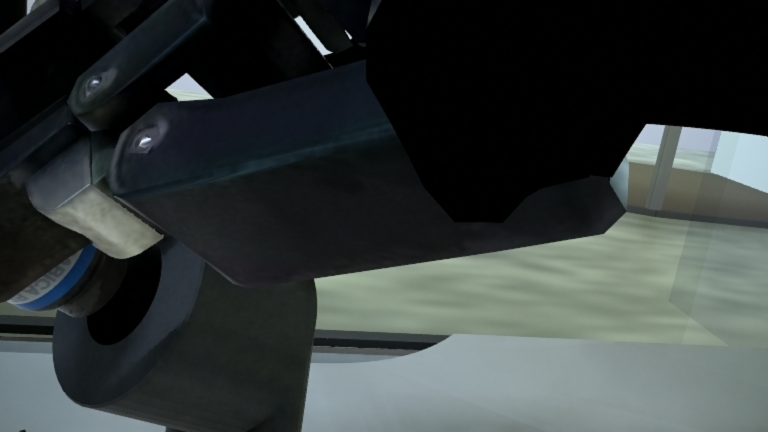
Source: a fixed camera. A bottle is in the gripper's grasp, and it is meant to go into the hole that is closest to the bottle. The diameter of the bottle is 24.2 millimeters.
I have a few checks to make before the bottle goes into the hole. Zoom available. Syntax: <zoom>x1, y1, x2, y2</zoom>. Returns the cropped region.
<zoom>30, 190, 230, 390</zoom>
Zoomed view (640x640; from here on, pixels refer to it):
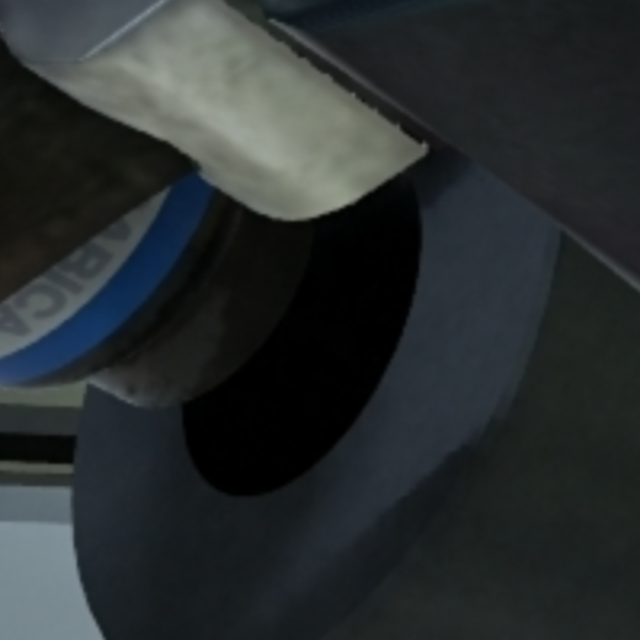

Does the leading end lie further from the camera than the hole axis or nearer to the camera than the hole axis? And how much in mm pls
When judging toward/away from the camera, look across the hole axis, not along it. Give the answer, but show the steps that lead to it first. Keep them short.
Leading end at (204, 279), hole at (298, 316)
Gap along the axis ≈ 8.5 mm
Pushed straight in, it lands at (312, 320)
Its miss has a component of 14.6 px nearer to the camera
Scale that way ≈ 7.74 px/mm
Offset = 14.6 / 7.74 = 1.9 mm
=> nearer, 1.9 mm

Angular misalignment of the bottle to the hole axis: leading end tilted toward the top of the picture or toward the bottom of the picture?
down

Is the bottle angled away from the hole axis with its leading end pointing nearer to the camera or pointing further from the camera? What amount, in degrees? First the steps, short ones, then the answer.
If it were straight, the bottle would be seen about 61° from end-on
It's seen about 55° from end-on
Its tail end leans 61 - 55 = 6° nearer to the camera, so its leading end points further from the camera
=> further, 6°
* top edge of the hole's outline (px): (374, 147)
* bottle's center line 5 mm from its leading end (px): (147, 246)
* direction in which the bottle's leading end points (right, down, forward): [0.45, 0.49, 0.75]
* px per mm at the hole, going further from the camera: 7.7
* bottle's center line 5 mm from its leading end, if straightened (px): (138, 254)
